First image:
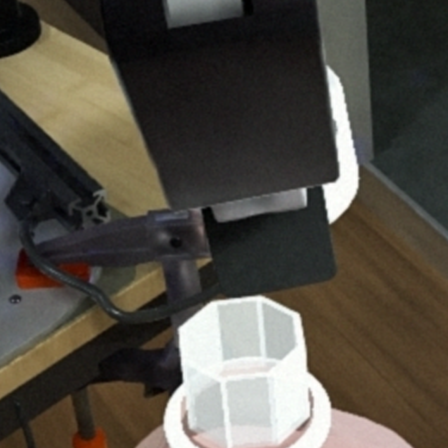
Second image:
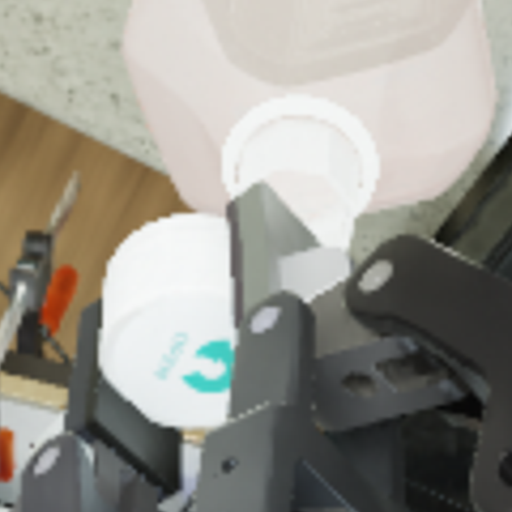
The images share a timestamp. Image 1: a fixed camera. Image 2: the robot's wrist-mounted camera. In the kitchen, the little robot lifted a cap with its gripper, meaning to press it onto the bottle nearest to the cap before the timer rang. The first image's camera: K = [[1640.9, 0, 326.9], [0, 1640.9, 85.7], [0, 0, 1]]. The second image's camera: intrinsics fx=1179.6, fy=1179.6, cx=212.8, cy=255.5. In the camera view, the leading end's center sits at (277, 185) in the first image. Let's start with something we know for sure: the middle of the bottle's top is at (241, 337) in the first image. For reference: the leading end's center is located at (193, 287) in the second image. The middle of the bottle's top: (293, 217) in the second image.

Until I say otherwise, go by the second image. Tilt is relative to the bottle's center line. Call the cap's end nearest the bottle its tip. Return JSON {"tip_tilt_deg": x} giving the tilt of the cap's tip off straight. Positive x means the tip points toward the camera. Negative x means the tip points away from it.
{"tip_tilt_deg": -2}
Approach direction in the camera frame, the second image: [0.12, -0.55, 0.83]
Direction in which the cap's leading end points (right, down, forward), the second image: [-0.02, -0.54, 0.84]
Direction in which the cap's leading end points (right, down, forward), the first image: [0.11, 0.77, 0.63]
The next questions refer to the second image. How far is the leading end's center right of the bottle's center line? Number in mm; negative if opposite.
-16
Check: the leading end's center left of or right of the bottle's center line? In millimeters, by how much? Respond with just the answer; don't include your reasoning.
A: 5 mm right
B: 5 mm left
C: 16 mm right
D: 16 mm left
D
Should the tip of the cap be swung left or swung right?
It should be swung right.
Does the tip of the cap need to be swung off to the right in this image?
Yes.
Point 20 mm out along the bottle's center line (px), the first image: (233, 254)
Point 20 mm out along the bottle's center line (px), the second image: (285, 275)
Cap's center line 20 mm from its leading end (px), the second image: (193, 354)
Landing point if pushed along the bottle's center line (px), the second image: (210, 214)
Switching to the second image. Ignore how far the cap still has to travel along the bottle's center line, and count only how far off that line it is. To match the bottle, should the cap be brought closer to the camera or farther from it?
Closer
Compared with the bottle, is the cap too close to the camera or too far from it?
Too far
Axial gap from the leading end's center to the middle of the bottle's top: 25 mm
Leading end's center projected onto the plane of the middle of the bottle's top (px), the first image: (286, 288)
